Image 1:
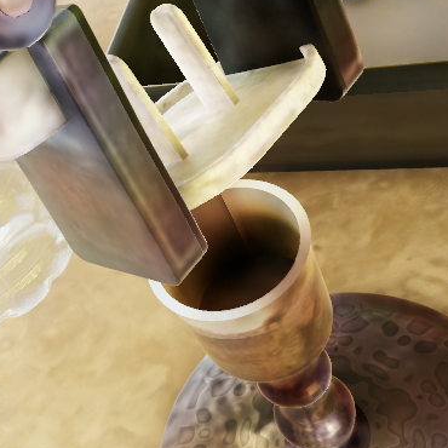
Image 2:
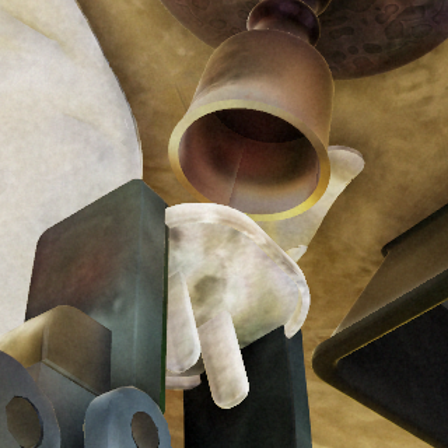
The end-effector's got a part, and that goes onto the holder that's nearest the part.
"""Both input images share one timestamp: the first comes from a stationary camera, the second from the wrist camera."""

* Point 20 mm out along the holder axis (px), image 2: x=226, y=245
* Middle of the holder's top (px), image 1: x=225, y=245
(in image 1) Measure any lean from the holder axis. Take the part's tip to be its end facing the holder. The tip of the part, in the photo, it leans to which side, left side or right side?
right
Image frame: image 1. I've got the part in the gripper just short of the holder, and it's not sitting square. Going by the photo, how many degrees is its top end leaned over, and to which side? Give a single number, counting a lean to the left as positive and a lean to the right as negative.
7°
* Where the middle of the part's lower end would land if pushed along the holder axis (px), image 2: x=223, y=178
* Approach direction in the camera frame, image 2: [0.23, -0.78, 0.58]
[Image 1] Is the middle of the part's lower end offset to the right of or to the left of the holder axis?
Right
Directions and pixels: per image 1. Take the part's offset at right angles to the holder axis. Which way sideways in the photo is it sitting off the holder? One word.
right
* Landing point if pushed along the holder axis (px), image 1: x=258, y=252
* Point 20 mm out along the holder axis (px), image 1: x=186, y=171
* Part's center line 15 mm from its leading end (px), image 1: x=147, y=55
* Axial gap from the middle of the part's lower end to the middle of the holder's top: 28.5 mm
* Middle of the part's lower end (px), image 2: x=188, y=296
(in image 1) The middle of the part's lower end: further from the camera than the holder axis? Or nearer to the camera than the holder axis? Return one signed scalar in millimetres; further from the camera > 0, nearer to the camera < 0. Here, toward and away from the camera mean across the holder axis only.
-4.4
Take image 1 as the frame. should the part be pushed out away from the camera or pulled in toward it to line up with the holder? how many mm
pushed out away from the camera, 4.4 mm
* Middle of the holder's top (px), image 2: x=248, y=164
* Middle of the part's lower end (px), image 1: x=203, y=139
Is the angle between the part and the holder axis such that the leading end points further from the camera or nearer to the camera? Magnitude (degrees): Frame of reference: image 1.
Nearer, 23 degrees
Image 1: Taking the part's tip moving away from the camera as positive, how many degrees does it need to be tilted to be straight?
23°
